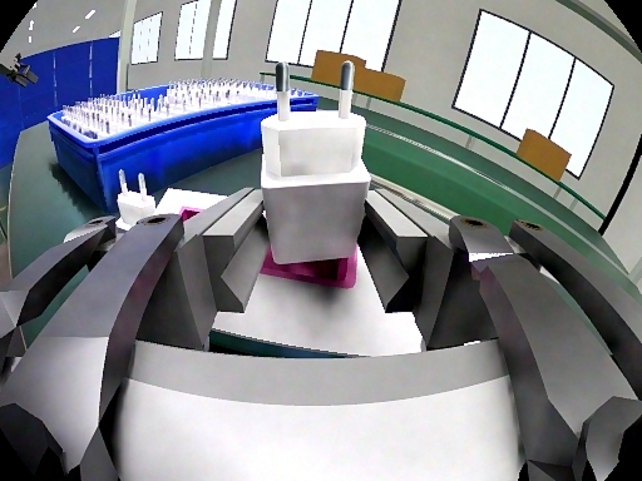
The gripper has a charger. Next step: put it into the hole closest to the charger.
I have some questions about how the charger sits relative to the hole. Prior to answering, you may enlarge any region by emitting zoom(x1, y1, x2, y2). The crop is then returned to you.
zoom(170, 0, 550, 380)
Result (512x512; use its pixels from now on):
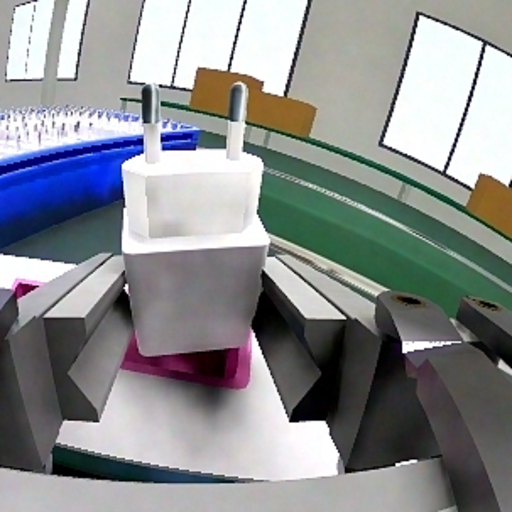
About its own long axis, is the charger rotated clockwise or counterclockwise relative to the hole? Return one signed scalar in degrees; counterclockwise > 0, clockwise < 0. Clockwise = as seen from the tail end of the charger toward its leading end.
16
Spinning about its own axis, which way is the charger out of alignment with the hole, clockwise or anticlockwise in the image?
It's out anticlockwise.
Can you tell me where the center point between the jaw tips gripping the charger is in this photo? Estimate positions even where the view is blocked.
(193, 288)
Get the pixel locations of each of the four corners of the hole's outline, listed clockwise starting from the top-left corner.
(136, 292), (242, 311), (236, 380), (116, 359)
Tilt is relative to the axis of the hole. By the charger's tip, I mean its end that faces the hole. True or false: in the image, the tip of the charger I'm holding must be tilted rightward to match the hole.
False
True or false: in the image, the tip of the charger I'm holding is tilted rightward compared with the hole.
True
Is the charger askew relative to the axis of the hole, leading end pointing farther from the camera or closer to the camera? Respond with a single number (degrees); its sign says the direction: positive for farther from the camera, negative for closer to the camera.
-8
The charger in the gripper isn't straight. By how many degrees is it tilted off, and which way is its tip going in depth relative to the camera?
8°, tip toward the camera
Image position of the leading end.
(191, 324)
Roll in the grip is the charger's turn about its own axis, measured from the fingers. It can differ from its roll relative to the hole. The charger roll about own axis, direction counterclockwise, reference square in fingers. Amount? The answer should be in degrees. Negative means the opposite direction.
8
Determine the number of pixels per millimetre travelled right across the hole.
2.7
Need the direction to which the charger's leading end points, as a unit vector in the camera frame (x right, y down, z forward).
[-0.03, 0.65, 0.76]
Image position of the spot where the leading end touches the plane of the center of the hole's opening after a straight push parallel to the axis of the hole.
(189, 333)
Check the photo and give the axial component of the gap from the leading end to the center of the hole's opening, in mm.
6.2
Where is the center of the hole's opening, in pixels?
(182, 334)
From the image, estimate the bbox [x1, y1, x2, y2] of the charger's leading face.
[137, 295, 251, 358]
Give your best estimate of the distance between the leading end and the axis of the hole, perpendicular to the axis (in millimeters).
2.6
